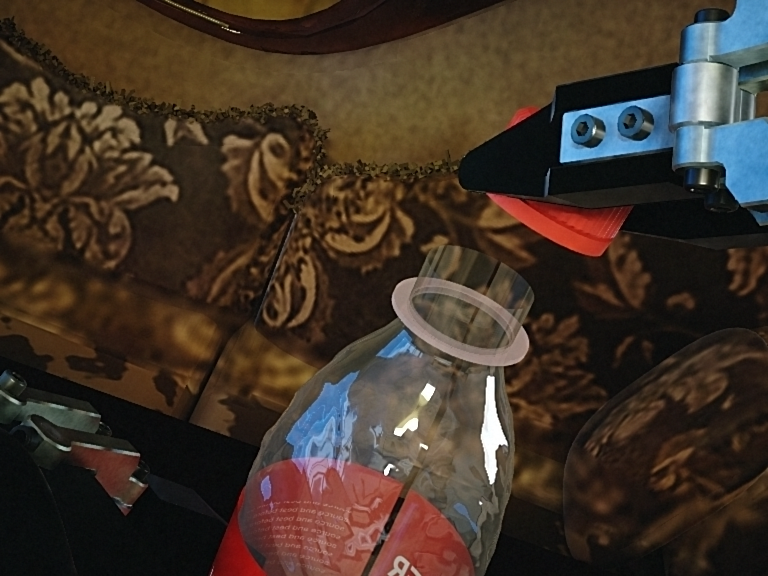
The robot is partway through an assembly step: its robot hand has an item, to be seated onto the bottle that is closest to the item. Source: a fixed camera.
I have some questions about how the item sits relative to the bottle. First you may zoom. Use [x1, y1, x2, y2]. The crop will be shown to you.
[310, 80, 730, 500]
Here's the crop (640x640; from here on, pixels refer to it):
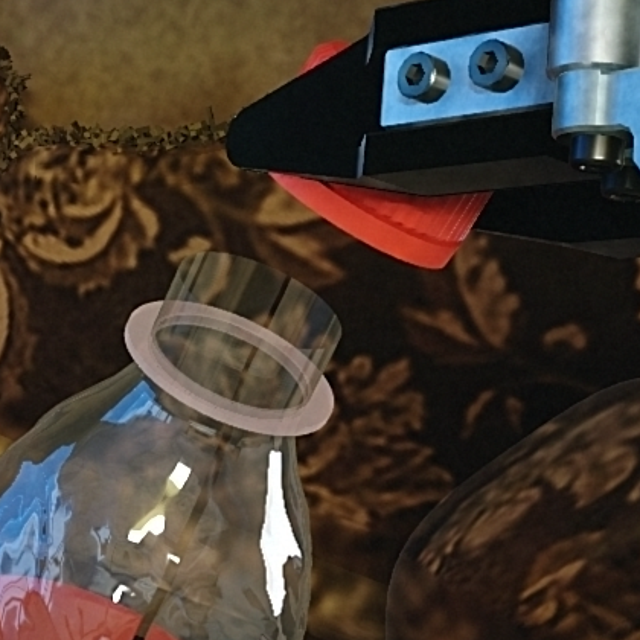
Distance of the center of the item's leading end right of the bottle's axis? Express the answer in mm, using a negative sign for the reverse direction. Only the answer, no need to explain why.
6
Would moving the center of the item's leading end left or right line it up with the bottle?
left
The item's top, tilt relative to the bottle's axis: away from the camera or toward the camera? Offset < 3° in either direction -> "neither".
away
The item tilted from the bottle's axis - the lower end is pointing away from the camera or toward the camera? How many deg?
toward, 7.7°
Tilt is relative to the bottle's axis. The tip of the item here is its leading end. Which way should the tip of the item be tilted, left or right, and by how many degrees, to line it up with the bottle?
Right, 7.2 degrees
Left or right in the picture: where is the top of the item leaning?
Right
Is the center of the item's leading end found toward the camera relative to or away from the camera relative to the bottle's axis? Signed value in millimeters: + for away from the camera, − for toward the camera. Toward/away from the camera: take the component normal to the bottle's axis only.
-4
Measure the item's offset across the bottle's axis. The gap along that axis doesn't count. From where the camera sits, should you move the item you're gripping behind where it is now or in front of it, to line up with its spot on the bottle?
Behind
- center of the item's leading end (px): (350, 204)
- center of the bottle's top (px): (232, 360)
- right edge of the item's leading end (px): (446, 263)
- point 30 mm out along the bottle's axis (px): (313, 183)
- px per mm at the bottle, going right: 6.9
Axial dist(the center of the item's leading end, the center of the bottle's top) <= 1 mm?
no
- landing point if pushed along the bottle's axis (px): (262, 389)
